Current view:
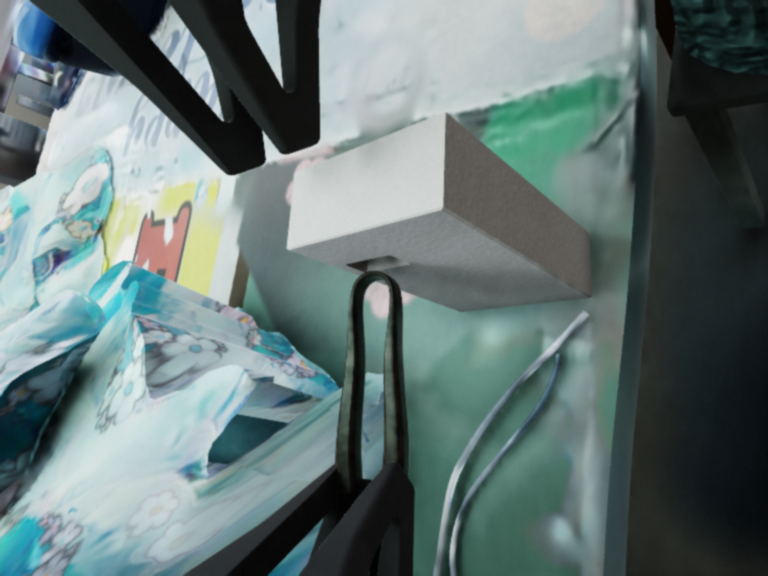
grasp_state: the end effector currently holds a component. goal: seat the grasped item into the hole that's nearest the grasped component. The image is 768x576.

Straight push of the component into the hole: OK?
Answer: No. Roll the component 18° counterclockwise, as seen from its tail end. Then guide it straight in.
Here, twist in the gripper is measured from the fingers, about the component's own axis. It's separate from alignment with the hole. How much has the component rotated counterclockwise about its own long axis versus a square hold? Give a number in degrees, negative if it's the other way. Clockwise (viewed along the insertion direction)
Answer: -11
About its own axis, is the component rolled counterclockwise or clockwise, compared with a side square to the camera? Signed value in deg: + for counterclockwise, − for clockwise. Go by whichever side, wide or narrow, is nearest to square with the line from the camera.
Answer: 24
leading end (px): (376, 272)
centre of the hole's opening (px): (377, 264)
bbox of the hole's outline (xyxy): [344, 254, 411, 272]
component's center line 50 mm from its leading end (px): (373, 419)
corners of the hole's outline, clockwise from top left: (344, 264), (390, 254), (411, 264), (366, 272)
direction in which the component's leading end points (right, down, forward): [0.02, -0.97, 0.22]
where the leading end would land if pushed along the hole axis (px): (377, 264)
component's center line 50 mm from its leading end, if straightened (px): (367, 419)
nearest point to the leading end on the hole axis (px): (376, 272)
